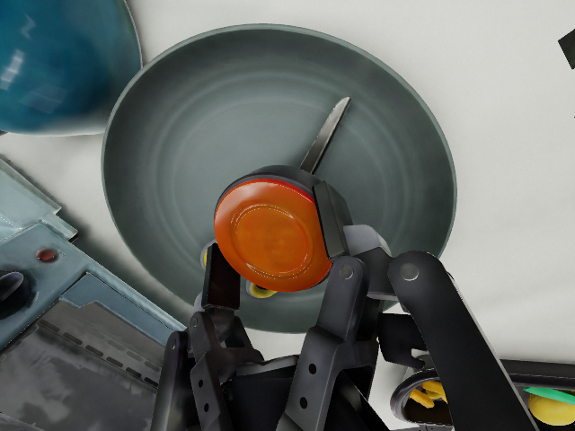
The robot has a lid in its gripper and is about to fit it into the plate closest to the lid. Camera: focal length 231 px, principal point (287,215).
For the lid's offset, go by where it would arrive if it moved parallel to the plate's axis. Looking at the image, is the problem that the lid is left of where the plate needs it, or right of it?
It's right of it.

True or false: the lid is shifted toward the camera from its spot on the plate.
True

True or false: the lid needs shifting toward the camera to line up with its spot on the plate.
False

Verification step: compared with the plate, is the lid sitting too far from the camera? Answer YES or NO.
NO

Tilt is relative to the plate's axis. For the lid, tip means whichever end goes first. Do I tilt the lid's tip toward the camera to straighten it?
Yes.

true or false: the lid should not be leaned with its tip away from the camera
true

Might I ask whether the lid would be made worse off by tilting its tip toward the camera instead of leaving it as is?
No

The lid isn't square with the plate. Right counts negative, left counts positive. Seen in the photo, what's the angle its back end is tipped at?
12.8°
